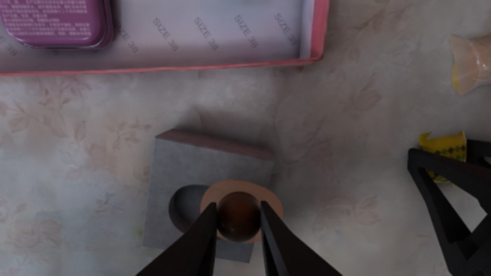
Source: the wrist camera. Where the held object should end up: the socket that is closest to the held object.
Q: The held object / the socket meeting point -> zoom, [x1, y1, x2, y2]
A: [110, 46, 340, 276]
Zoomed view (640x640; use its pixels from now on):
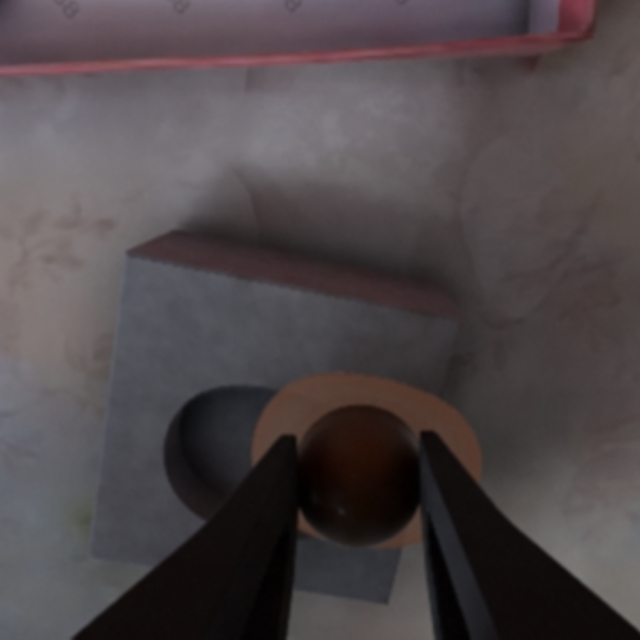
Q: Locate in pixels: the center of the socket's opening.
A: [271, 462]
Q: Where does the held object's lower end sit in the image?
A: [367, 457]
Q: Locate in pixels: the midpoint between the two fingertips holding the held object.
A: [358, 456]
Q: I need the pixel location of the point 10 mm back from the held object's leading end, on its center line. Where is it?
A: [368, 483]
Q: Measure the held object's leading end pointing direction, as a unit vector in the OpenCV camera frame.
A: [-0.02, -0.13, 0.99]
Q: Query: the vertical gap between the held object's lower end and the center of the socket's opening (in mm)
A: 10.4
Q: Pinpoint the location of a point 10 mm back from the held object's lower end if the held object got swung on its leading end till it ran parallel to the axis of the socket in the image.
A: [368, 487]
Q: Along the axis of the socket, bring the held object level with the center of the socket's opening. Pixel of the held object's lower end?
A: [367, 432]
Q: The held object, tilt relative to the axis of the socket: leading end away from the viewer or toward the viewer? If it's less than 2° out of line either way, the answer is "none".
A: Away
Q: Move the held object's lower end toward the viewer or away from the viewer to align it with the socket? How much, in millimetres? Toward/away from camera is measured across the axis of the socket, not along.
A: 11.0 mm away
